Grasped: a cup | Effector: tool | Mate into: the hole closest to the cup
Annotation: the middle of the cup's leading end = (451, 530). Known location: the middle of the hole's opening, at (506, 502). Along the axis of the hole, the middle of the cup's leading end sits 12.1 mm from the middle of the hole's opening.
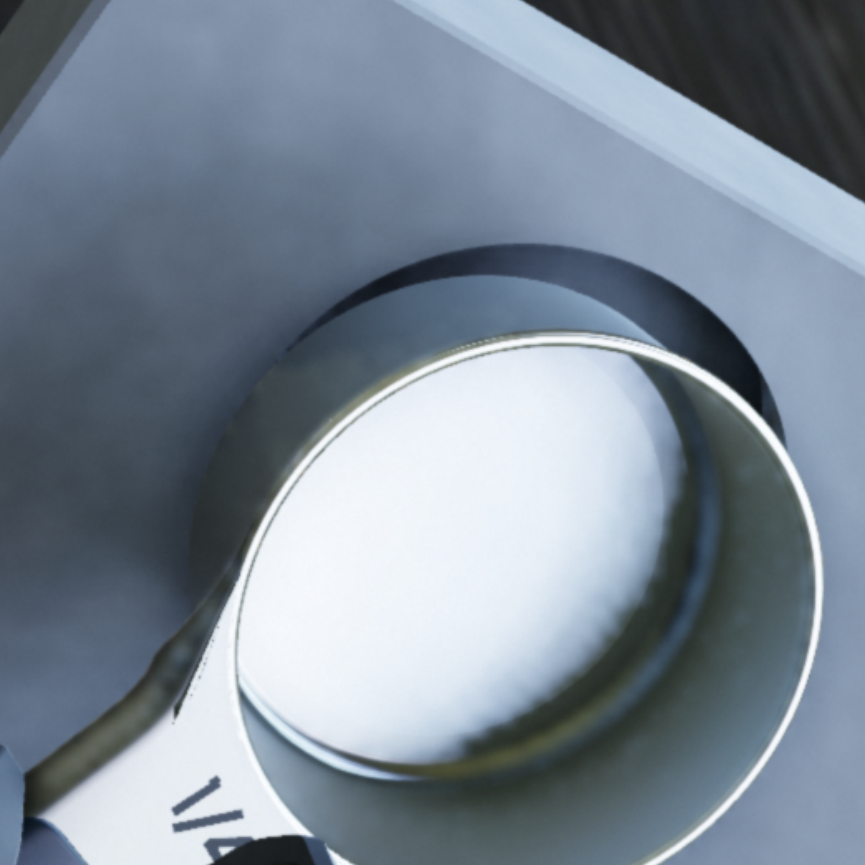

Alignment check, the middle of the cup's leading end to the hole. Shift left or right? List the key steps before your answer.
Leading end at (451, 530), hole at (506, 502)
Gap along the axis ≈ 12.1 mm
Pushed straight in, it lands at (437, 473)
Its miss has a component of 59.6 px left
Scale that way ≈ 9.98 px/mm
Offset = 59.6 / 9.98 = 6.0 mm
Answer: Right

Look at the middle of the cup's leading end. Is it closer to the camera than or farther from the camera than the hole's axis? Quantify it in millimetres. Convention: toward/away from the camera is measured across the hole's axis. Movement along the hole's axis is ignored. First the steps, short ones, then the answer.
Leading end at (451, 530), hole at (506, 502)
Gap along the axis ≈ 12.1 mm
Pushed straight in, it lands at (437, 473)
Its miss has a component of 45.8 px closer to the camera
Scale that way ≈ 8.78 px/mm
Offset = 45.8 / 8.78 = 5.2 mm
Answer: 5.2 mm closer

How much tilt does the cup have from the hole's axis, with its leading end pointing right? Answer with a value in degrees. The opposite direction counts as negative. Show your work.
Leading end at (451, 530)
20 mm back along its center line: (511, 606)
If it were straight, that would be at (477, 627)
The difference has a component of 38.4 px right
At about 10.46 px/mm, that's 38.4 / 10.46 = 3.7 mm
Its tail end leans asin(3.7 / 20) = 11° that way, so its leading end points left
Answer: -11

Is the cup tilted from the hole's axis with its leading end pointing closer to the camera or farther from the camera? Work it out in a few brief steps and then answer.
Leading end at (451, 530)
20 mm back along its center line: (511, 606)
If it were straight, that would be at (477, 627)
The difference has a component of 9.2 px closer to the camera
At about 9.1 px/mm, that's 9.2 / 9.1 = 1.0 mm
Its tail end leans asin(1.0 / 20) = 3° that way, so its leading end points farther from the camera
Answer: Farther
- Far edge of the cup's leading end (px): (517, 764)
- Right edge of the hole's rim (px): (783, 428)
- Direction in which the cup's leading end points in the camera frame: [-0.30, -0.33, 0.89]
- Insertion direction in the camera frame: [-0.13, -0.43, 0.89]
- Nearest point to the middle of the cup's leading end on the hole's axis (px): (522, 559)
